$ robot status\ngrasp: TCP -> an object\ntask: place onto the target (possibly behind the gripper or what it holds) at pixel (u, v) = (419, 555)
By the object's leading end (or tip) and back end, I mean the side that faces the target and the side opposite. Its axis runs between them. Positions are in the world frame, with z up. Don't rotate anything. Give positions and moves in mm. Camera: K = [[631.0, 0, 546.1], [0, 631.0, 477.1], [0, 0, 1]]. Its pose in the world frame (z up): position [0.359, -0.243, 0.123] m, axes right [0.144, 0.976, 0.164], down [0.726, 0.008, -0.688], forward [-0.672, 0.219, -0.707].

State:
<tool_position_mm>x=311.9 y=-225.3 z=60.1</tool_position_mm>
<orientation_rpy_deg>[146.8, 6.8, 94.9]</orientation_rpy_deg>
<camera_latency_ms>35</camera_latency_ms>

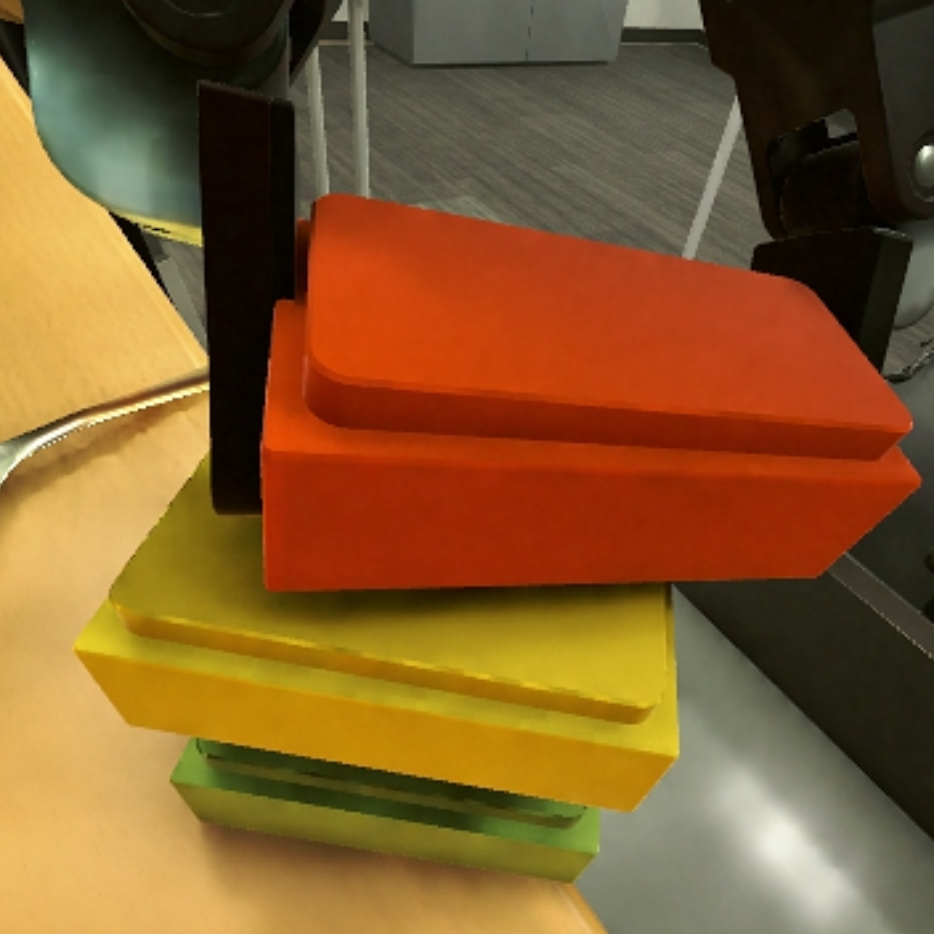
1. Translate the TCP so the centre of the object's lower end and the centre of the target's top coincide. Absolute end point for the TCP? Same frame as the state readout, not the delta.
x=319.8 y=-241.7 z=54.4
